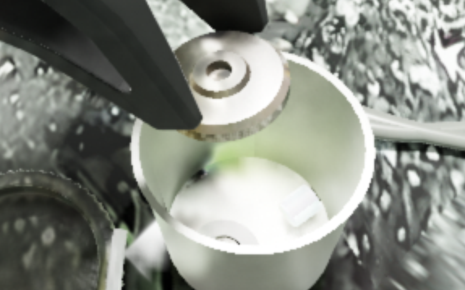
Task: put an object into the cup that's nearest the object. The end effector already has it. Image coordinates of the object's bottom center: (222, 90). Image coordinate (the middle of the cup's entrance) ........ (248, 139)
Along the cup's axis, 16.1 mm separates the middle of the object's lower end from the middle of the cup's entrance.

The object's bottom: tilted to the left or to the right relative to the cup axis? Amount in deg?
right, 5°
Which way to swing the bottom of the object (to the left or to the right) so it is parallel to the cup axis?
left
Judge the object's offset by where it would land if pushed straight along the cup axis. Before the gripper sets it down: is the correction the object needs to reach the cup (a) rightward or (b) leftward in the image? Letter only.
a
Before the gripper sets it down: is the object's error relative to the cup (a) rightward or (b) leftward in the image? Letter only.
b
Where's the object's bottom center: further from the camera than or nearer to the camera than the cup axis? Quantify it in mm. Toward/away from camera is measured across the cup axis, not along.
further, 4 mm
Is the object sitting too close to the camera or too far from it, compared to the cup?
Too far
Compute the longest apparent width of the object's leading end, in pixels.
133 px
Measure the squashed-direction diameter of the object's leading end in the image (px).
101 px
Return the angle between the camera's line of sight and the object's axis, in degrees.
40°
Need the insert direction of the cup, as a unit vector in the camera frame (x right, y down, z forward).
[0.14, 0.57, 0.81]
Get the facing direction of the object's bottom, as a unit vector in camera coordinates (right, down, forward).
[0.21, 0.61, 0.76]
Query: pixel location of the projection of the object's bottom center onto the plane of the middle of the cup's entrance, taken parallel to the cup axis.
(224, 127)
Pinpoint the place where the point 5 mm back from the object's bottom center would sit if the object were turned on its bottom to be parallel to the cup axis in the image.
(221, 76)
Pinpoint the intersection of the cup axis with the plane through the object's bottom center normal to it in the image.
(248, 102)
